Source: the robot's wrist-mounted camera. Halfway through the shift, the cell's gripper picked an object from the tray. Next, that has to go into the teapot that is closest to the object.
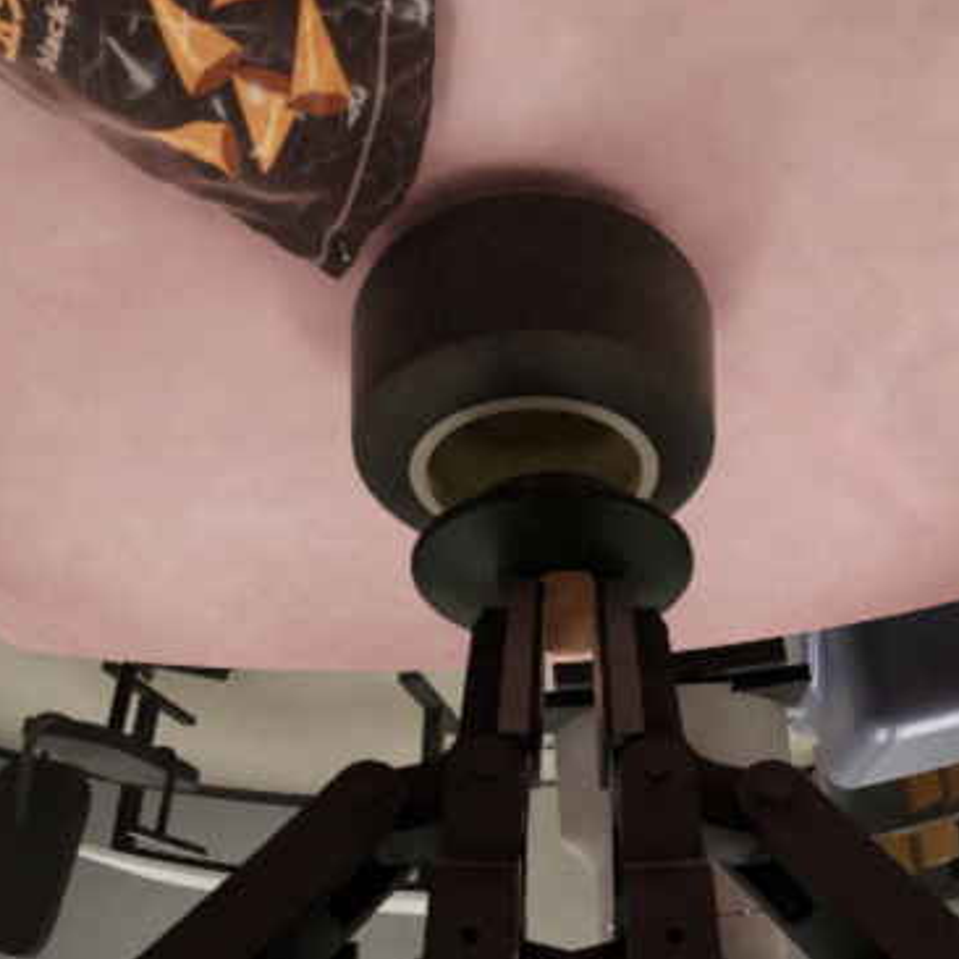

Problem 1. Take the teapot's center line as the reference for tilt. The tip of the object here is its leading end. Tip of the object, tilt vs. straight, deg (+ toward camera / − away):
-5°
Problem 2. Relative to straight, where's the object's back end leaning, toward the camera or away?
It's leaning toward the camera.
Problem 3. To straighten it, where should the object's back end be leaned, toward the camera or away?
It should be leaned away from the camera.
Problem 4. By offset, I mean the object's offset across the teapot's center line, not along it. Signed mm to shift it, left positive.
4 mm
